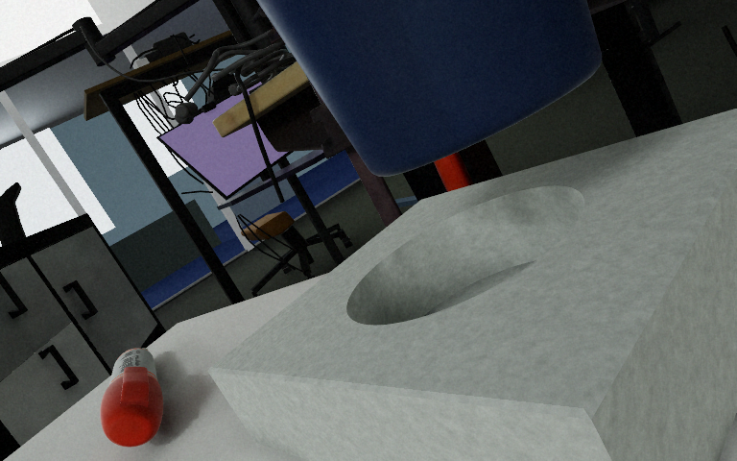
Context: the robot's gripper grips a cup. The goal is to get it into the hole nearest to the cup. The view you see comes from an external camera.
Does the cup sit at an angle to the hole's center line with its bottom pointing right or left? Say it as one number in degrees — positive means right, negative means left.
-1

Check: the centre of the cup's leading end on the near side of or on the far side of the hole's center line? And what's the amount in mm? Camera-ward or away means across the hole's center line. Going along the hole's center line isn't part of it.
3.3 mm to the far side

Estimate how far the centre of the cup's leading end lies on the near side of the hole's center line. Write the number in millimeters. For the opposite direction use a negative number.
-3.3

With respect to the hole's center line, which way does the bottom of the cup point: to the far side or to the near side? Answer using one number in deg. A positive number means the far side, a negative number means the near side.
-1

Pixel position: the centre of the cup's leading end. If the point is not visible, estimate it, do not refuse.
[482, 122]

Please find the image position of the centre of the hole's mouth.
[457, 249]

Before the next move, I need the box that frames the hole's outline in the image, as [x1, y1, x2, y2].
[347, 186, 584, 325]

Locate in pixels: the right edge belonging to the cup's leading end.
[597, 64]

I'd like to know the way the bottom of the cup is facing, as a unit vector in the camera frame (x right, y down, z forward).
[0.46, 0.86, 0.20]

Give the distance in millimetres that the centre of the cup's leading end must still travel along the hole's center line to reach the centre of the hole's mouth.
24.1 mm

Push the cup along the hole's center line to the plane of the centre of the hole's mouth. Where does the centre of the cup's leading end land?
[525, 211]

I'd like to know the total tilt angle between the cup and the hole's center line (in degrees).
1
